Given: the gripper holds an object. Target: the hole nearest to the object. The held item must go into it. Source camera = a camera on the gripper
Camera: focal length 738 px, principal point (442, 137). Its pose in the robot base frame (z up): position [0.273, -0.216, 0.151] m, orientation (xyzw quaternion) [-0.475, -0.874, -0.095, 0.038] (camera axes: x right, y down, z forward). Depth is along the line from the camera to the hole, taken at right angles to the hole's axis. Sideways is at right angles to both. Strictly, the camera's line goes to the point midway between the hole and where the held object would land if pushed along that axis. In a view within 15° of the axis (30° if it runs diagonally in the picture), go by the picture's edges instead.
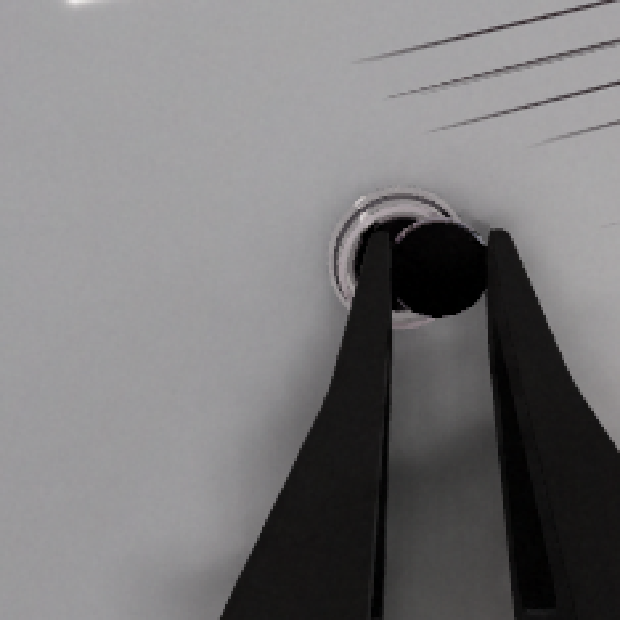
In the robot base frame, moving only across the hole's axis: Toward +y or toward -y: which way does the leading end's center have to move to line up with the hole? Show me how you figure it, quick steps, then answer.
Move to the right ≈ -6.5 mm, along [-0.82, 0.57, 0.00]
Move further from the camera ≈ -1.3 mm, along [0.57, 0.82, 0.00]
y: -6.5 × 0.57 + -1.3 × 0.82 = -4.8 mm
Answer: -y
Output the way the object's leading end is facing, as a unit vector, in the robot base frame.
[-0.10, 0.05, -0.99]
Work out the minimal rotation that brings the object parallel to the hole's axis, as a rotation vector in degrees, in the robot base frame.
[-3, -6, 0]
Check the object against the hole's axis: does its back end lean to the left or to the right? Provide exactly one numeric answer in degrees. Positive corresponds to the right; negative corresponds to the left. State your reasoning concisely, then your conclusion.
Leading end at (438, 264)
10 mm back along its center line: (440, 283)
If it were straight, that would be at (446, 280)
The difference has a component of 6.3 px to the left
At about 5.49 px/mm, that's 6.3 / 5.49 = 1.1 mm
Its back end leans asin(1.1 / 10) = 6° that way, so its leading end points to the right
Answer: -6
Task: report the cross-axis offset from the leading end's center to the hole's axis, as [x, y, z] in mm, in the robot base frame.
[4.6, -4.8, 0.0]
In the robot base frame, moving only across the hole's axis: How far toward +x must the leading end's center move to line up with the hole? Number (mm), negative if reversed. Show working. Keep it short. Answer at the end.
Move to the right ≈ -6.5 mm, along [-0.82, 0.57, 0.00]
Move further from the camera ≈ -1.3 mm, along [0.57, 0.82, 0.00]
x: -6.5 × -0.82 + -1.3 × 0.57 = 4.6 mm
Answer: 4.6
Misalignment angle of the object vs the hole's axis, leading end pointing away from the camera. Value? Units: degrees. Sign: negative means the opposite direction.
-1
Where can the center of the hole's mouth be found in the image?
(403, 268)
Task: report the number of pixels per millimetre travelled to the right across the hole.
5.1
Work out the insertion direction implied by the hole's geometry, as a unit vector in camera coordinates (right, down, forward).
[-0.16, -0.13, 0.98]
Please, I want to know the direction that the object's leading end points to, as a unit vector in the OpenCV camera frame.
[-0.06, -0.19, 0.98]
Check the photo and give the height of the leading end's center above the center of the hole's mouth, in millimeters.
2.7
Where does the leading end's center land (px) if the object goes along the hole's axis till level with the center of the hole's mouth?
(436, 260)
